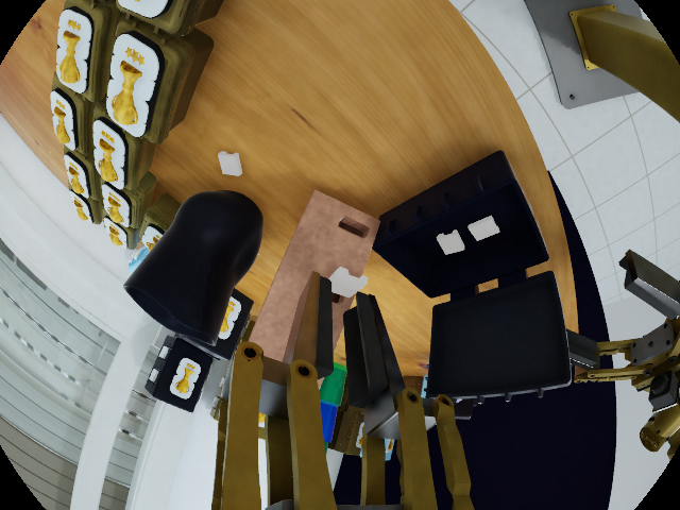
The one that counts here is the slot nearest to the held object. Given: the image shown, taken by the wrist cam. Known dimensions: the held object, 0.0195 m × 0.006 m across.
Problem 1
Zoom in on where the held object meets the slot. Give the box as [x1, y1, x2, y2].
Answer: [260, 240, 370, 350]
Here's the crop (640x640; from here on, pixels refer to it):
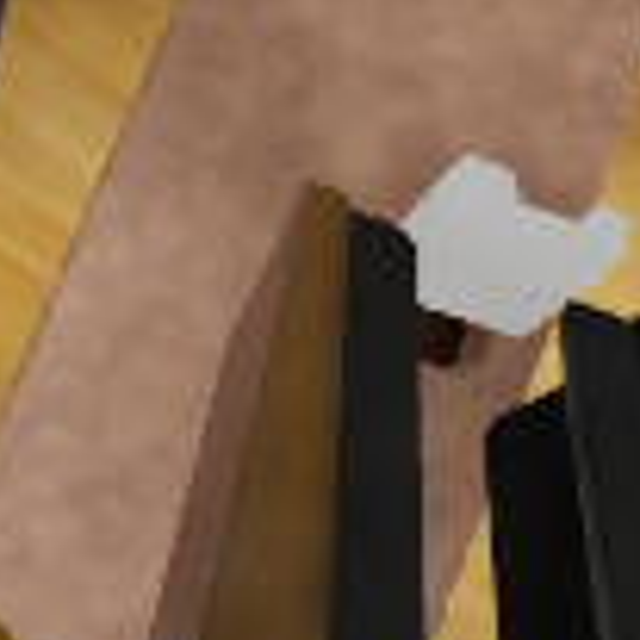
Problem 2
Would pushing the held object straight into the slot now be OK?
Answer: No. Swing the held object's rear end 6° to the left and 16° toward the bottom of the picture, pivoting on its leading end. Turn it 4° clockwise, as seen from its rear end. Then push it straight in.
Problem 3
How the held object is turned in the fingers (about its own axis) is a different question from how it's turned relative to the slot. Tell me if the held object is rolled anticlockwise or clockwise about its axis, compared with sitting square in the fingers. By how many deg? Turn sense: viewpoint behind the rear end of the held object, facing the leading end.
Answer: anticlockwise, 2°
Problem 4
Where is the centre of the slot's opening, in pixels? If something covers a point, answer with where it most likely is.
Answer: (401, 304)
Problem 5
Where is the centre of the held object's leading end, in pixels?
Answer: (453, 289)
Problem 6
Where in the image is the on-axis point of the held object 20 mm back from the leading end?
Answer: (528, 217)
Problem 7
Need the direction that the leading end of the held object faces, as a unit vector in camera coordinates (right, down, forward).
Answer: [-0.37, 0.45, 0.81]
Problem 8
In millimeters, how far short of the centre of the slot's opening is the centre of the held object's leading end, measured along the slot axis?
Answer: Unclear from nearly end-on: about 11 to 31 mm. A look from the side would settle it.
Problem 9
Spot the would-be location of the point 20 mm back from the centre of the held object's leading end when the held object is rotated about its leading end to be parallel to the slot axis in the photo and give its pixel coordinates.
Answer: (509, 273)
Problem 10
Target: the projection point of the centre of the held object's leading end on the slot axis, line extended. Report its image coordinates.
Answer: (451, 289)
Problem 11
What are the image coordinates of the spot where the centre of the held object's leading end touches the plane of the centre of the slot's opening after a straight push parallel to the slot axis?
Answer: (403, 303)
